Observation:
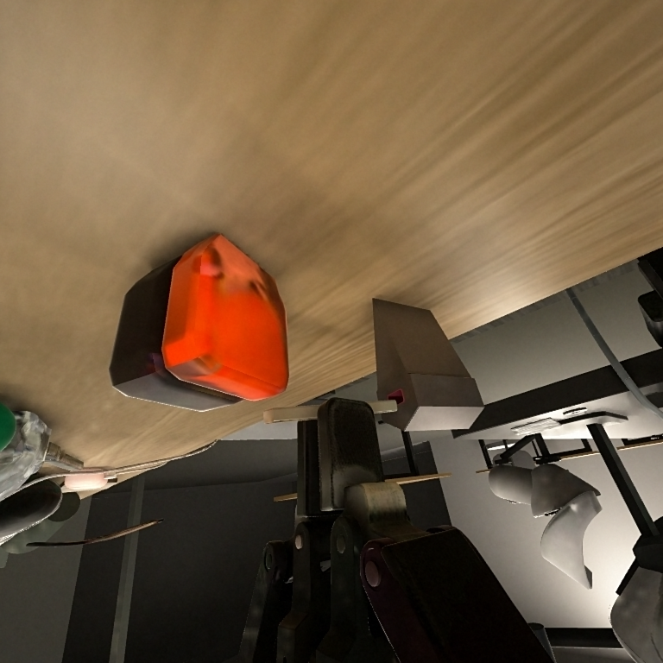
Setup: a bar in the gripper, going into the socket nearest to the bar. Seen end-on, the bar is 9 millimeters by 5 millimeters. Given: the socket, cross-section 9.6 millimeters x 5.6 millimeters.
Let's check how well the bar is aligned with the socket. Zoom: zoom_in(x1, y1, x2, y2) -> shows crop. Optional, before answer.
zoom_in(330, 350, 430, 450)
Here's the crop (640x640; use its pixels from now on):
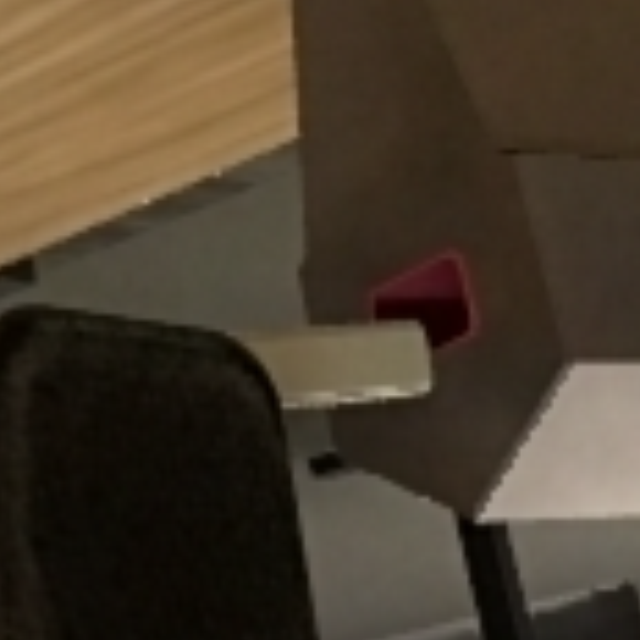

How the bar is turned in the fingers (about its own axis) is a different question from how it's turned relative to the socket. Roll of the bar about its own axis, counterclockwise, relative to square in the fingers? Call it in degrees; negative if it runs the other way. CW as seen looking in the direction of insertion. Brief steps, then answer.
Across its leading end, its midline runs from (381, 326) to (391, 397)
Square in the fingers, that would run from (376, 327) to (397, 395)
So it's rolled about 12° clockwise
=> -12

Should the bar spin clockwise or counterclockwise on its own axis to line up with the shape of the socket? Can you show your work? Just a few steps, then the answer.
Across its leading end, its midline runs from (381, 326) to (391, 397)
Matched to the socket, that would run from (376, 327) to (396, 396)
So it's rolled about 11° clockwise
=> counterclockwise

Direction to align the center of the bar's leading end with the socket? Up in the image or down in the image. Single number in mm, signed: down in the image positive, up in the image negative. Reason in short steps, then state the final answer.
Leading end at (386, 361), socket at (420, 312)
Gap along the axis ≈ 3.3 mm
Pushed straight in, it lands at (421, 362)
Its miss has a component of 49.3 px down in the image
Scale that way ≈ 14.27 px/mm
Offset = 49.3 / 14.27 = 3.5 mm
=> -3.5

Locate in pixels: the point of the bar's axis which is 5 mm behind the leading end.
(334, 365)

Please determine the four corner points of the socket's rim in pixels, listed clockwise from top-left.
(370, 295), (455, 253), (473, 330), (387, 370)

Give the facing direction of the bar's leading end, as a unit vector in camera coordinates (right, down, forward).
[0.82, 0.07, 0.56]

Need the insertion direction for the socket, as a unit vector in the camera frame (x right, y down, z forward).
[0.86, 0.12, 0.49]
